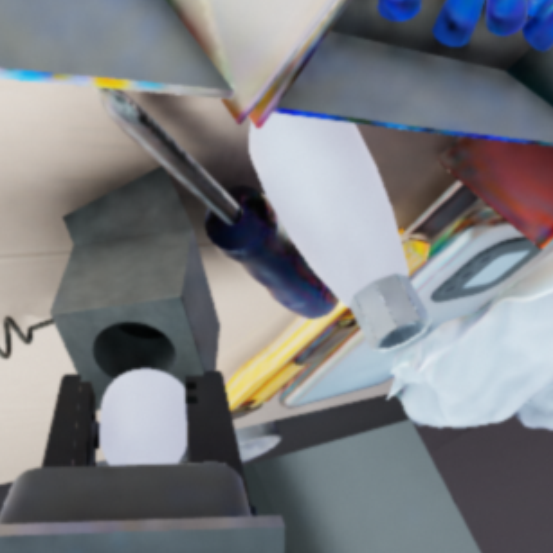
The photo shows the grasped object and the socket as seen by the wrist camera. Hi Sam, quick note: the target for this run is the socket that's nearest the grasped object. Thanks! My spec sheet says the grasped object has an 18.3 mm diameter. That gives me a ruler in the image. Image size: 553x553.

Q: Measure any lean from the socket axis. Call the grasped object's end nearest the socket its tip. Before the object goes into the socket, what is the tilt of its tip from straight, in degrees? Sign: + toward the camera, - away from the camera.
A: -9°
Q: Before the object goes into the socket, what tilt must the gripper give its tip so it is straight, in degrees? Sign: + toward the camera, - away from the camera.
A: +9°
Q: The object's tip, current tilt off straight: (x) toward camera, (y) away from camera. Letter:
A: y
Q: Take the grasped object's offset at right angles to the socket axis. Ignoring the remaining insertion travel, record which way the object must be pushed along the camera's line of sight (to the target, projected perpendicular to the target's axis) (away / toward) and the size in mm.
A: Away, 3 mm
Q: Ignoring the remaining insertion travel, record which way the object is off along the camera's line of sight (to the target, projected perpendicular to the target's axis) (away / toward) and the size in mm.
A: Toward, 3 mm
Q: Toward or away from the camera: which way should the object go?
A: Away from the camera
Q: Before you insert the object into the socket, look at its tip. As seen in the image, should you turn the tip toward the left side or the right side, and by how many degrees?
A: The right side, 3 degrees
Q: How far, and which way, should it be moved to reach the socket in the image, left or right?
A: 5 mm left
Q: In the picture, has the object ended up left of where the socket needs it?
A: No
